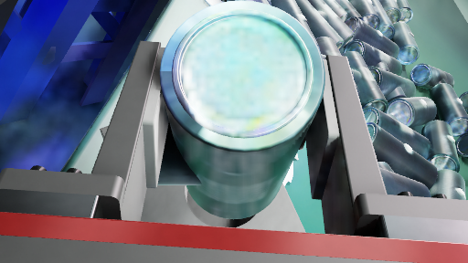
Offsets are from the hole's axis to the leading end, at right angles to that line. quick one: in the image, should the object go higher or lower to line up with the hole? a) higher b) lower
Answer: a

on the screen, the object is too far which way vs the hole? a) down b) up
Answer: a

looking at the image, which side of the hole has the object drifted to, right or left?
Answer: right
